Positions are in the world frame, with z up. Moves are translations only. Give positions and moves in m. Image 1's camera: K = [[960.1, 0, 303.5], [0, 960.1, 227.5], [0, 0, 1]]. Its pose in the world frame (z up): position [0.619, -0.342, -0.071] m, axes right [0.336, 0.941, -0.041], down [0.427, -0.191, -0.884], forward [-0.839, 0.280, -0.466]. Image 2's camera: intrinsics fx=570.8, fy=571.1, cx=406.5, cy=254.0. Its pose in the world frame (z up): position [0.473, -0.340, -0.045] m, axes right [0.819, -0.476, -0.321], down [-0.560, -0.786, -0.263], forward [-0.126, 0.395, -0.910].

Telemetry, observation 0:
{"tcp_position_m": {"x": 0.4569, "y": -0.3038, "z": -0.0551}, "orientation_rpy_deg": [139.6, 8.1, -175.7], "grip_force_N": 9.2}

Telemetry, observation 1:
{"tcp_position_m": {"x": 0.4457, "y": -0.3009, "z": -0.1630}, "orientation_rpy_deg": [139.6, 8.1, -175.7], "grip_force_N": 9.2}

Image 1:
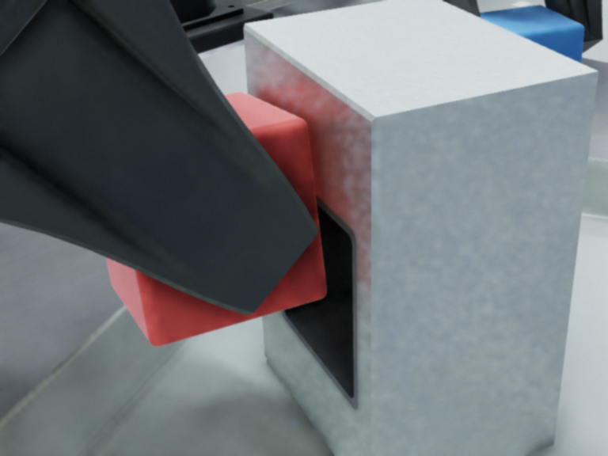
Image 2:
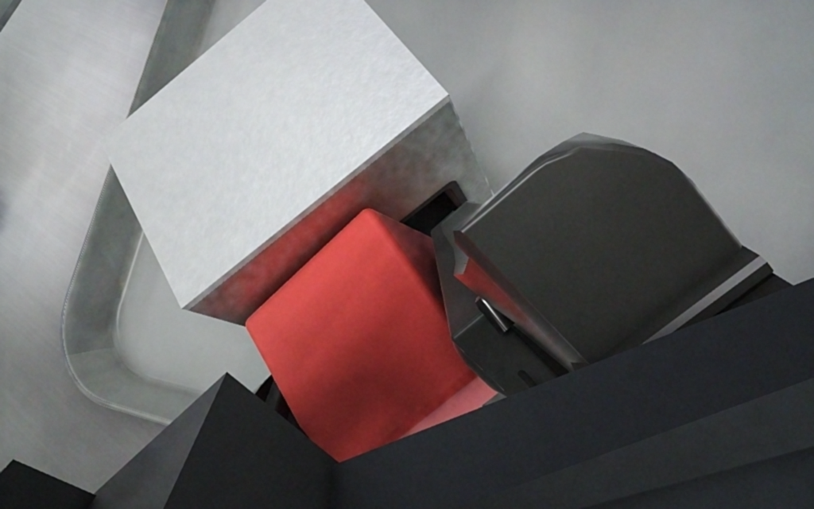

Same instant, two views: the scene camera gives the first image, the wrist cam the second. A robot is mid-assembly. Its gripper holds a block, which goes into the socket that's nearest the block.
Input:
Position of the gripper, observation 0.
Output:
{"x": 0.4569, "y": -0.3038, "z": -0.0551}
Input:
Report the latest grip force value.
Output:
9.2 N
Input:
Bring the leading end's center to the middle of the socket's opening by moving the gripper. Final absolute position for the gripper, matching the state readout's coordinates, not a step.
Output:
{"x": 0.4567, "y": -0.2992, "z": -0.1796}
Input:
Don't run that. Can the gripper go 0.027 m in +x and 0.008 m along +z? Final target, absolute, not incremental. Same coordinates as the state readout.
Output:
{"x": 0.4727, "y": -0.3009, "z": -0.1550}
